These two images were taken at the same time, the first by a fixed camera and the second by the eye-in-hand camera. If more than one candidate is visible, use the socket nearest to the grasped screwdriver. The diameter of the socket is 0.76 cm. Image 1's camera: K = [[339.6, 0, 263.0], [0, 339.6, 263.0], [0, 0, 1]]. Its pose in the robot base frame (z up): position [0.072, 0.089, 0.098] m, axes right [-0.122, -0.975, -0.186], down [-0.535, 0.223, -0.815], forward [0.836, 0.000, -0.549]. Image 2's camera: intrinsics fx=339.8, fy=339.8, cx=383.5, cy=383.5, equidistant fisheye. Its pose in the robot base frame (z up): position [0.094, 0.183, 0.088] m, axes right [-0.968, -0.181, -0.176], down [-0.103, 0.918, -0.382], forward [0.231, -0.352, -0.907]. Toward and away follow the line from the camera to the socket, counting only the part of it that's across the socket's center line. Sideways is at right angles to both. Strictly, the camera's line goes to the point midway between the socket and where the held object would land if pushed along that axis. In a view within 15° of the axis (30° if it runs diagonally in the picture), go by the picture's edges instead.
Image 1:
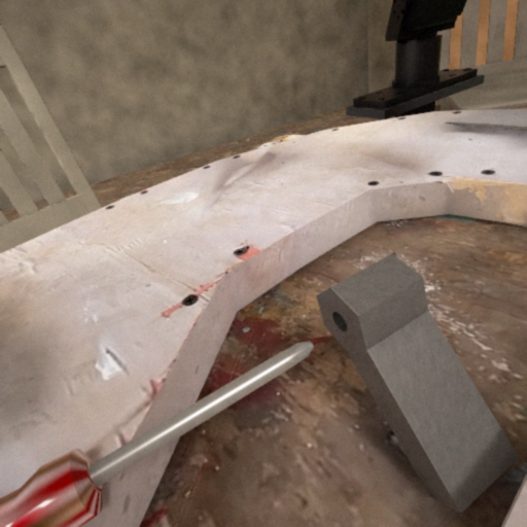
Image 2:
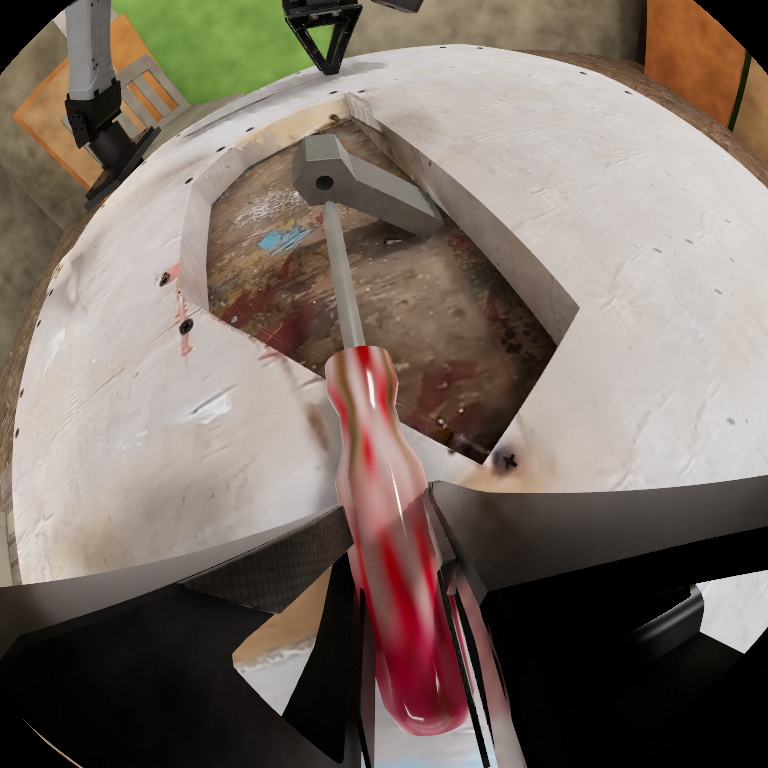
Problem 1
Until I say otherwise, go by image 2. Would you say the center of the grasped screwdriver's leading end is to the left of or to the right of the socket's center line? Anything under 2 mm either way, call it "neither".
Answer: neither

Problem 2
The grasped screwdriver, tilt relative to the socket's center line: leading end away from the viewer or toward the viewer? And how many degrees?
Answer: Toward, 0.7 deg

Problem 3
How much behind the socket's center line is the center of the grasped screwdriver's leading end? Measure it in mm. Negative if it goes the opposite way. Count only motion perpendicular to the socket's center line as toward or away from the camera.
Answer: 2.6

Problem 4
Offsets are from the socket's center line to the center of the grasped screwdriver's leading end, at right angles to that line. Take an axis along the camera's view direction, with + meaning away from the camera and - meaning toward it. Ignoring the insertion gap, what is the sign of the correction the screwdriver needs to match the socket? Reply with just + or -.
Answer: -
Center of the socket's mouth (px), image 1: (339, 321)
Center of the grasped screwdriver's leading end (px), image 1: (312, 343)
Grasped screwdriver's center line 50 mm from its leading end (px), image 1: (171, 429)
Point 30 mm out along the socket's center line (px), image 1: (264, 366)
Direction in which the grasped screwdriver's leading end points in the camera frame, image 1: [0.85, -0.42, 0.31]
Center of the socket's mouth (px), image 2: (324, 183)
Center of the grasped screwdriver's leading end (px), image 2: (328, 202)
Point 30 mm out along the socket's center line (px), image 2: (331, 223)
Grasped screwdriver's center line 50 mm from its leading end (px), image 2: (344, 294)
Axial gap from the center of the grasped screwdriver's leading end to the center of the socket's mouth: 11.9 mm
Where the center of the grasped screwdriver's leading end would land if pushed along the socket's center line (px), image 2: (326, 187)
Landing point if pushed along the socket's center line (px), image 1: (340, 327)

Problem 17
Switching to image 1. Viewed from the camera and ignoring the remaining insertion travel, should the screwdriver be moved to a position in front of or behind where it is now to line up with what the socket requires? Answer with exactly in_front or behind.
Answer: in_front

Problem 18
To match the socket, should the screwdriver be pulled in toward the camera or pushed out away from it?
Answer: Pulled in
